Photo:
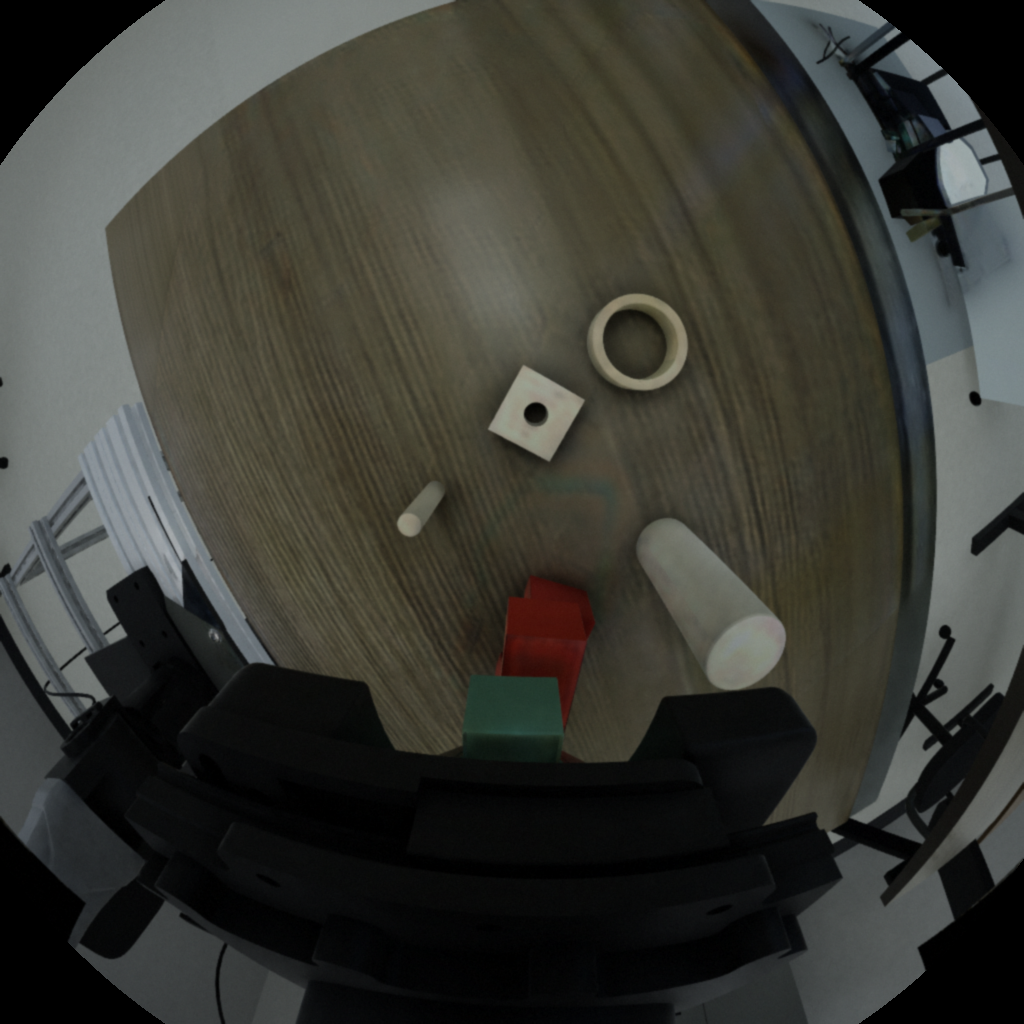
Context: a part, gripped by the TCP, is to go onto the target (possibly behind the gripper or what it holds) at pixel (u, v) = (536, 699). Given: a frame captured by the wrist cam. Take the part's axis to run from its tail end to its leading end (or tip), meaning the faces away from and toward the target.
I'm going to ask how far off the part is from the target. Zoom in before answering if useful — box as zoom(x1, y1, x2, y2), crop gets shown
zoom(390, 560, 650, 820)
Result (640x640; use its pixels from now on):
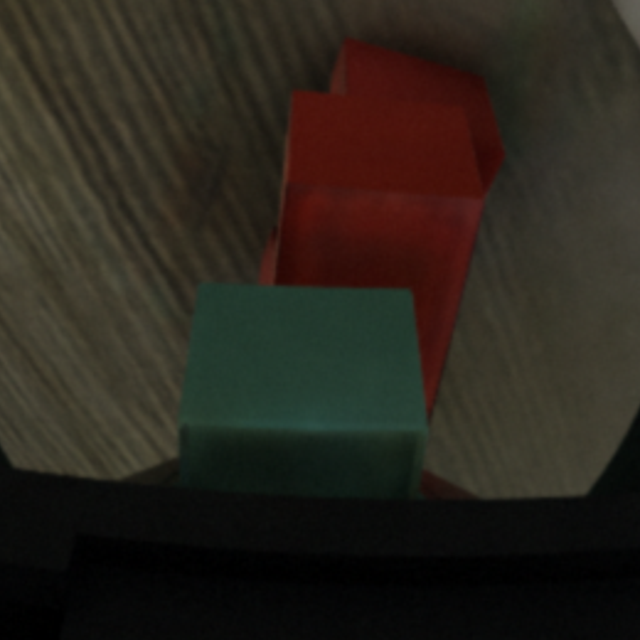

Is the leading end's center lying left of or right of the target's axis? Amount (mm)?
9.6 mm left

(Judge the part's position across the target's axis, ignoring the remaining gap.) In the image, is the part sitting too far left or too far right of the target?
Left

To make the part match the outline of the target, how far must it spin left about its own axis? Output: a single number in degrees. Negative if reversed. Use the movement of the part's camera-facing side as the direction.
-4

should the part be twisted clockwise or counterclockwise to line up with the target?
clockwise

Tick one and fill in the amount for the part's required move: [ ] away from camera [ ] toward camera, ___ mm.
Toward camera, 7.6 mm

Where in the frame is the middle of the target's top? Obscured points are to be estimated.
[359, 342]

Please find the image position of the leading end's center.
[298, 430]

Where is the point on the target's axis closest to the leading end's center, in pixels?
[361, 397]

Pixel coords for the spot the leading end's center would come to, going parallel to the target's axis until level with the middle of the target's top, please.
[300, 375]
